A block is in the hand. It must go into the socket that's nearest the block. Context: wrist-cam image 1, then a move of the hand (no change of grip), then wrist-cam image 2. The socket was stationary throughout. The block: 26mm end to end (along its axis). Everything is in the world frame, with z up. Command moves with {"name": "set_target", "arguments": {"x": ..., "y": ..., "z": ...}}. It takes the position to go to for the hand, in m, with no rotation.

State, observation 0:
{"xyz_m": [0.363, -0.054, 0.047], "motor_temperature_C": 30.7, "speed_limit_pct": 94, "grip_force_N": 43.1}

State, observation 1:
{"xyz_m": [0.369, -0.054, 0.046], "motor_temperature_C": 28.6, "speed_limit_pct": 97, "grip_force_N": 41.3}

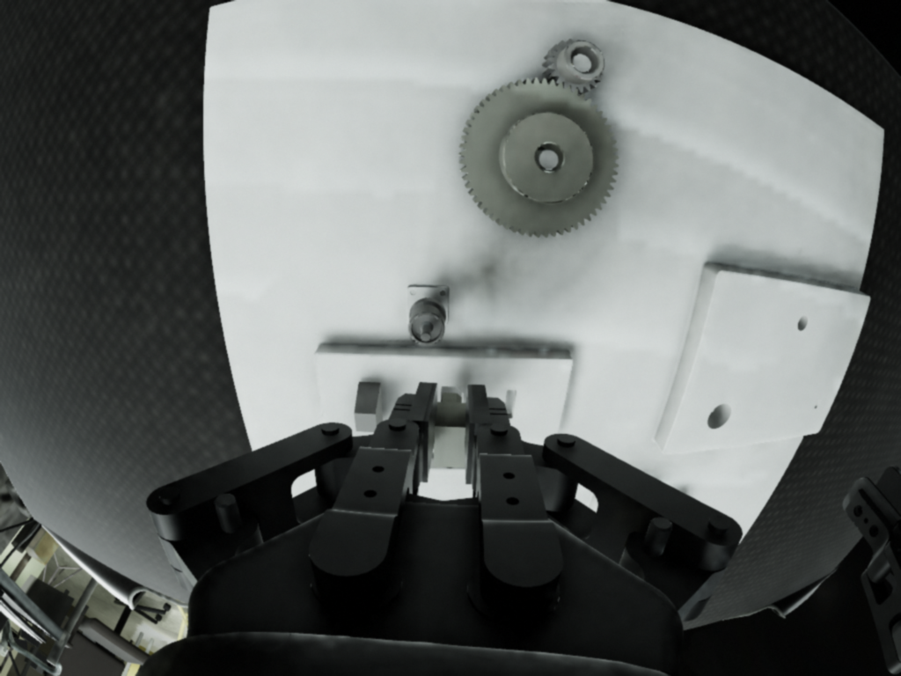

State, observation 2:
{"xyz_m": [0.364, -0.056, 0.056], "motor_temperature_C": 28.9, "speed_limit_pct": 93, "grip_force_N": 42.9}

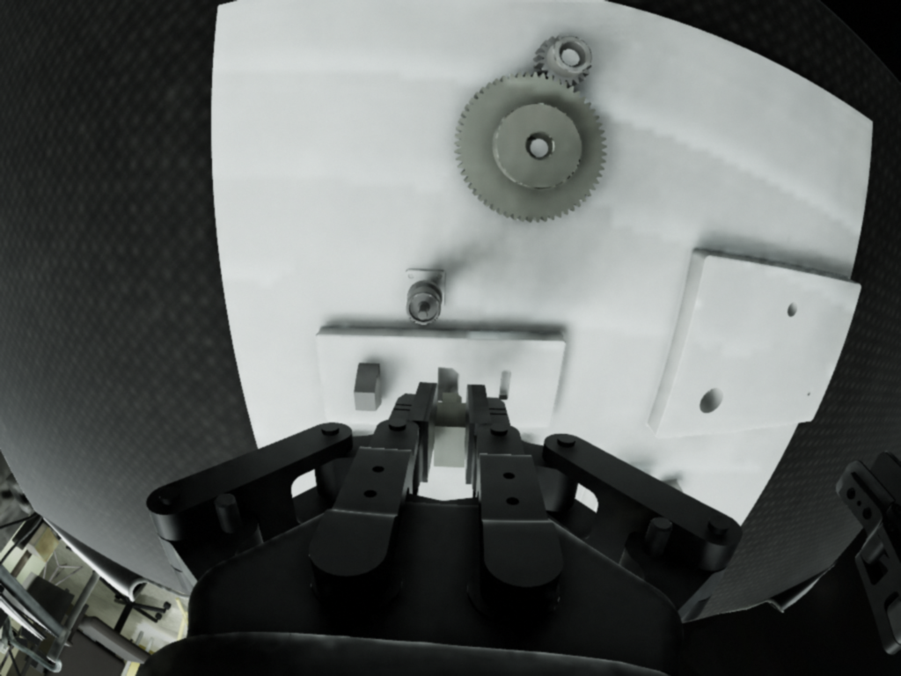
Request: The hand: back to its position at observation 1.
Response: {"name": "set_target", "arguments": {"x": 0.369, "y": -0.054, "z": 0.046}}
